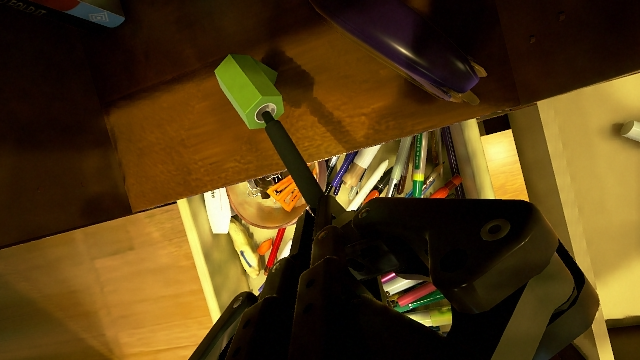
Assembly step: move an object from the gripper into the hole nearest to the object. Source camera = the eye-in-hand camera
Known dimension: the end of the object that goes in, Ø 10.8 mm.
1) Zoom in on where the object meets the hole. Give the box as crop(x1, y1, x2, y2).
crop(230, 80, 330, 180)
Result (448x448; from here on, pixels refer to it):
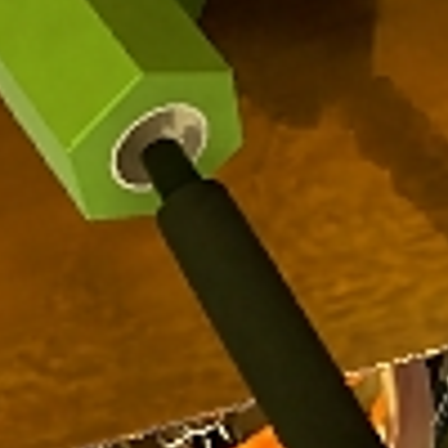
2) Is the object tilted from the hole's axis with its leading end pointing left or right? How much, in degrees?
5° right
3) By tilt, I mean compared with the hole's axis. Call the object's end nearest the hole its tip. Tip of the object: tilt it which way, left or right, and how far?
5° to the left
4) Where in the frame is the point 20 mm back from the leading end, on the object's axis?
[225, 264]
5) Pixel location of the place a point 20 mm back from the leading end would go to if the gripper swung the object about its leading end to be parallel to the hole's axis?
[236, 255]
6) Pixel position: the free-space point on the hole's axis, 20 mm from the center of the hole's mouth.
[237, 251]
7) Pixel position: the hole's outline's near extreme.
[140, 122]
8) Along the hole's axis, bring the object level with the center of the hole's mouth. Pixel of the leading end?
[157, 149]
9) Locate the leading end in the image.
[159, 152]
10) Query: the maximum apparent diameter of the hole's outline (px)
98
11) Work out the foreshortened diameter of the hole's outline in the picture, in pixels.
63
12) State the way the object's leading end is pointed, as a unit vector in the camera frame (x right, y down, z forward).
[-0.48, -0.78, 0.39]
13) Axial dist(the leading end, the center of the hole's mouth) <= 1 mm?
yes
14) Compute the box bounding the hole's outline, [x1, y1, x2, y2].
[115, 108, 203, 186]
